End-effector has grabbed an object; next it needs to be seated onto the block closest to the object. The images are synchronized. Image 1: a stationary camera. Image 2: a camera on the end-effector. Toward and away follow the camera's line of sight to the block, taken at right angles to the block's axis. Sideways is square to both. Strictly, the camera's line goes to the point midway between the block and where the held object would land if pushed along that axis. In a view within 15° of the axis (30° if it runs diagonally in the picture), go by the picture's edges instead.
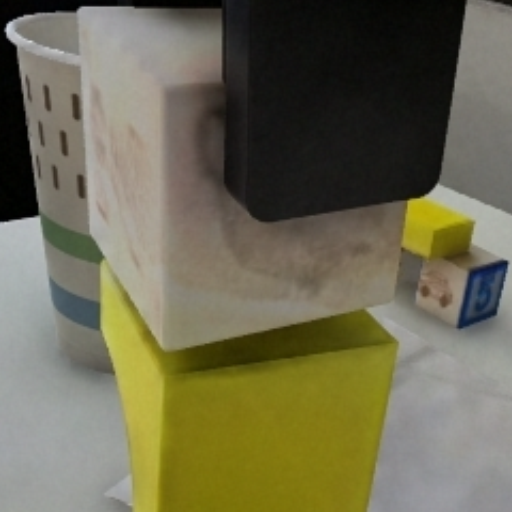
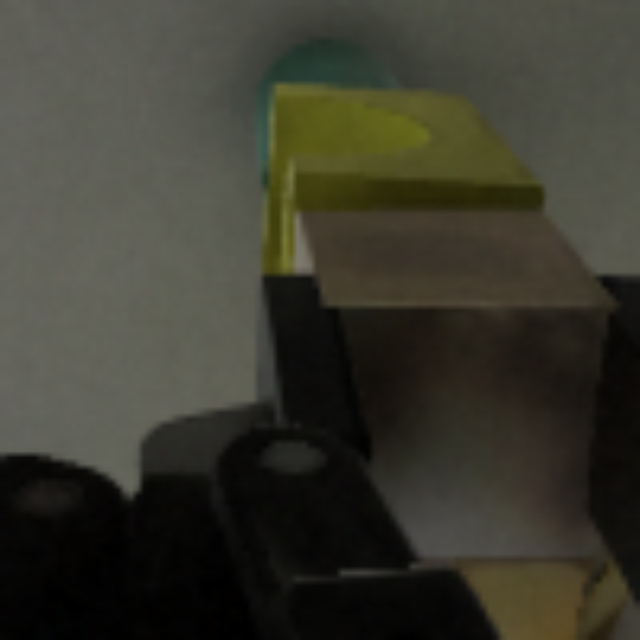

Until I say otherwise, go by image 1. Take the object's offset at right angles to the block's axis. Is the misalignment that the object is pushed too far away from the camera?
No

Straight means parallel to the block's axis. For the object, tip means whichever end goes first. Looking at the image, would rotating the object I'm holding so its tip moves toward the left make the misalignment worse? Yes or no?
No

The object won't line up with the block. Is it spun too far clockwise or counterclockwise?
It's spun 3° too far counterclockwise.

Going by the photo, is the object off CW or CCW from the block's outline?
It's off 3° CCW.

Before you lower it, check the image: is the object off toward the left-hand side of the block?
Yes

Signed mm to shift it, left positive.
-1.3 mm

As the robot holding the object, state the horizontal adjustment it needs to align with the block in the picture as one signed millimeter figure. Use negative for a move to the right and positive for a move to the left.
-1.3 mm

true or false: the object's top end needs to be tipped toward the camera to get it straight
false

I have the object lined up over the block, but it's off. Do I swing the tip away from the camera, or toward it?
Toward the camera.

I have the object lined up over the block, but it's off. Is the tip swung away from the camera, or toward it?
Away from the camera.
